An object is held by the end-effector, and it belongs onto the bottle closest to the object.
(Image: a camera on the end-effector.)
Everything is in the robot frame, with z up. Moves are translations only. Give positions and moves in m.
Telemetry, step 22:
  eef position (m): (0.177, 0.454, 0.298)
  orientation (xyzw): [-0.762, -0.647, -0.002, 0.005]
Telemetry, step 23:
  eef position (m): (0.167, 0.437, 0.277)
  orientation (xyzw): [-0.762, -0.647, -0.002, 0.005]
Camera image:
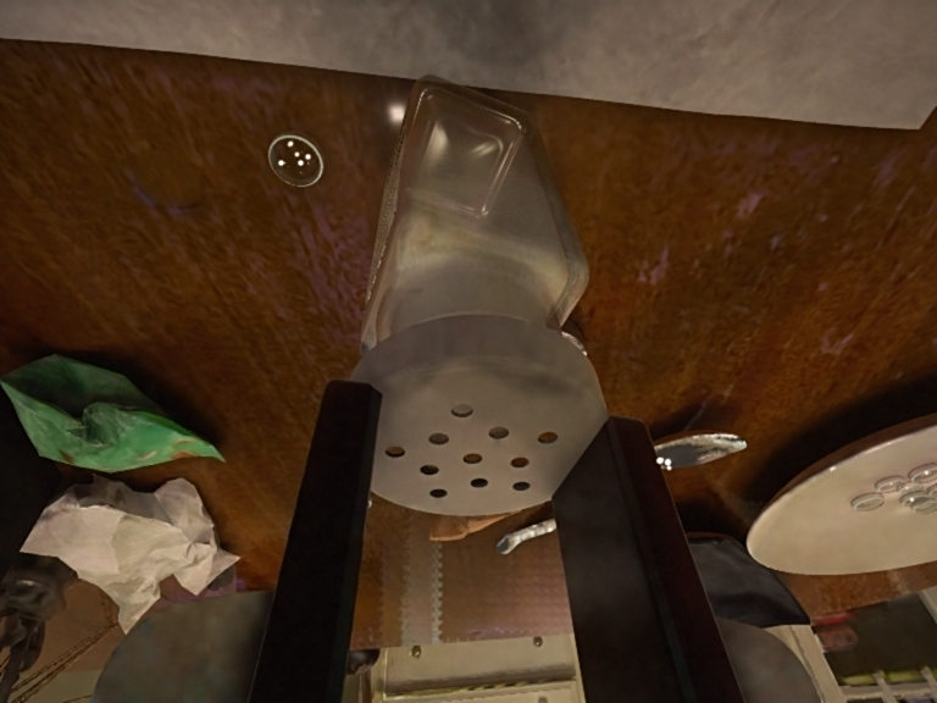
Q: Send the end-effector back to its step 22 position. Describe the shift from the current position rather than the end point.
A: (0.010, 0.017, 0.021)
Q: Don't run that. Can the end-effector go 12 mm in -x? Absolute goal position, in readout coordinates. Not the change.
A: (0.155, 0.437, 0.277)
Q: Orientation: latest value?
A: [-0.762, -0.647, -0.002, 0.005]
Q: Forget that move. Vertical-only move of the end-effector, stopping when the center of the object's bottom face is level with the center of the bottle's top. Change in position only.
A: (0.000, 0.000, -0.011)
